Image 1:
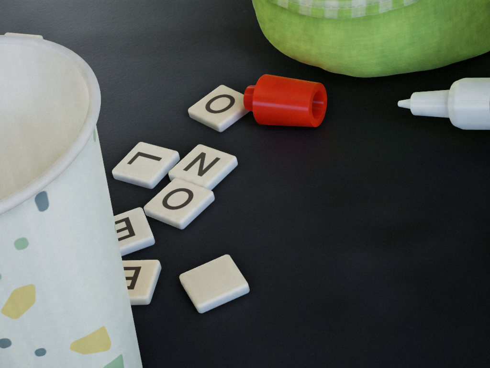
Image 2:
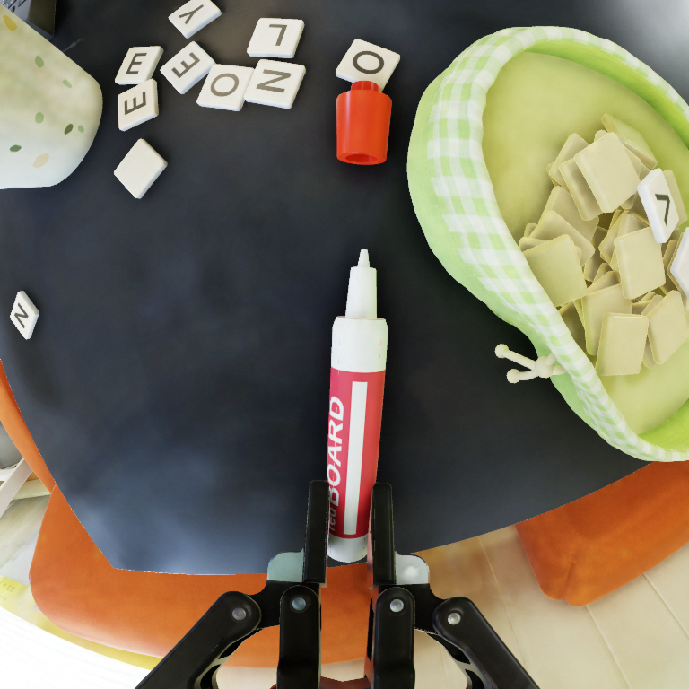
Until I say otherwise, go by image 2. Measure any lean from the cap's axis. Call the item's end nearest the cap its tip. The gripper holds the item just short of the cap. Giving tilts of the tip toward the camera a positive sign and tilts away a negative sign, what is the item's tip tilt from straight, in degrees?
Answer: -7°
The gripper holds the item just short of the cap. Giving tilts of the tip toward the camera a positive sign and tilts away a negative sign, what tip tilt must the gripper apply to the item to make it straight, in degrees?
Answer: +7°
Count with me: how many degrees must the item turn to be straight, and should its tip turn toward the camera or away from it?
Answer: 7 degrees, toward the camera.
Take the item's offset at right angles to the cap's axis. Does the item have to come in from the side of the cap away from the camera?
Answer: No
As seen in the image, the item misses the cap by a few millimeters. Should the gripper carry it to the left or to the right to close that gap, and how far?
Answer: To the left, 2 mm
